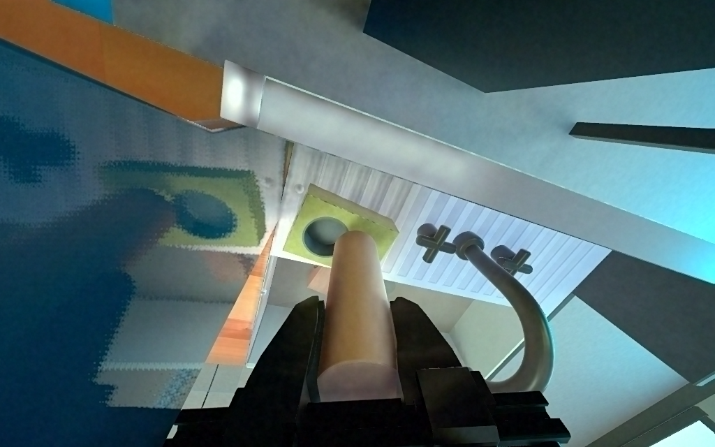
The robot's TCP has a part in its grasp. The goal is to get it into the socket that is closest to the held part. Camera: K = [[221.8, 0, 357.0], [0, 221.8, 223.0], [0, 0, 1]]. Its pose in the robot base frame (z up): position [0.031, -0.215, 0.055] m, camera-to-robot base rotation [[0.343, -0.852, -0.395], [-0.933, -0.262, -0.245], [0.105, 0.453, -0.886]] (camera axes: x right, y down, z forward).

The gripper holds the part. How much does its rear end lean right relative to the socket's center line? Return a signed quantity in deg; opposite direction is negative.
-4
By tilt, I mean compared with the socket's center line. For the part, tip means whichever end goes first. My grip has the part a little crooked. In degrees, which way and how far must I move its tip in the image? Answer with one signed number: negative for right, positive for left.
4°
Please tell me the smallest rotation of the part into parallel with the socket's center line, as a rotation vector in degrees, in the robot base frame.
[6, -2, 0]
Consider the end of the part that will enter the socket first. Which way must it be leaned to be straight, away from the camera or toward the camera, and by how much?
Toward the camera, 4°
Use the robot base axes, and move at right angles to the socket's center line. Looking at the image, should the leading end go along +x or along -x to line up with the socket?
-x
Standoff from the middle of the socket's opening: 18 mm
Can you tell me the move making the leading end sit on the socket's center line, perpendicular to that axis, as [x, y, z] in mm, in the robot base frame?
[-7.2, 18.8, 0.0]
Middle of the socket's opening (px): (326, 238)
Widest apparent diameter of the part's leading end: 42 px
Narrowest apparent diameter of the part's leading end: 37 px
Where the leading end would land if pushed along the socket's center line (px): (353, 236)
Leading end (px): (355, 249)
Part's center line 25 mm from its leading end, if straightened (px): (359, 273)
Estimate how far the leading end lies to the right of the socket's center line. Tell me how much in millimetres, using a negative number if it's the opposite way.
20
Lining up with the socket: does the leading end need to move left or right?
Left
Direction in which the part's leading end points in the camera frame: [-0.03, -0.40, 0.92]
